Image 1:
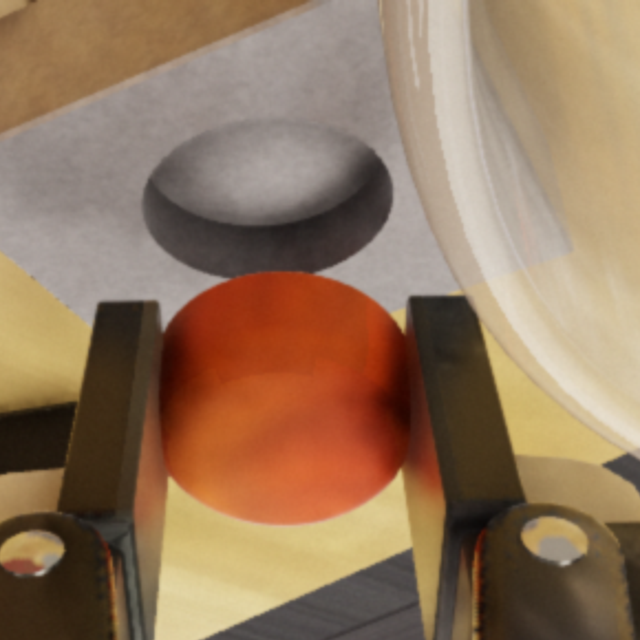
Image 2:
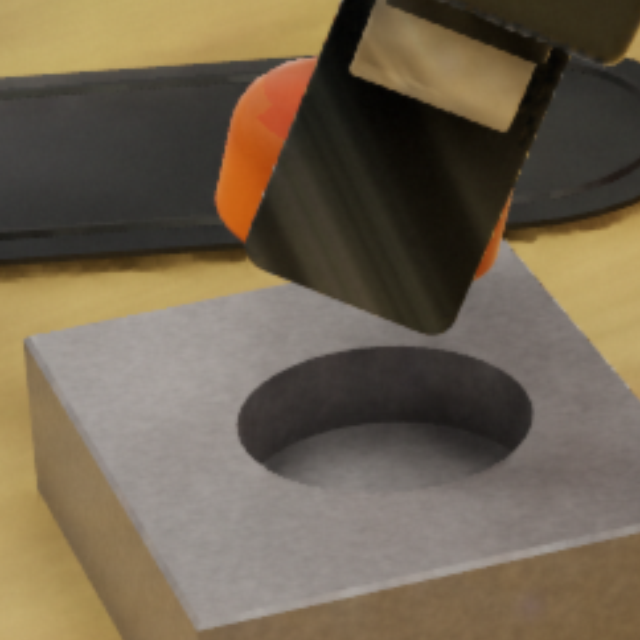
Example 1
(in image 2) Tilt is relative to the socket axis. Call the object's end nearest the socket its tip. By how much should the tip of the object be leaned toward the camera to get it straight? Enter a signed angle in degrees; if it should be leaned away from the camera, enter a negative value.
-2.9°
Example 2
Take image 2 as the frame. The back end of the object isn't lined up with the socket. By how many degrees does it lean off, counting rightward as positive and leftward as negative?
+14.4°
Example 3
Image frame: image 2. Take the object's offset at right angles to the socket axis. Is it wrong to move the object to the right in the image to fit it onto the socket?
No
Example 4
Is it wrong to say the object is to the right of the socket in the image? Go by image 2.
Yes
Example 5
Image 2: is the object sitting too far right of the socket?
no
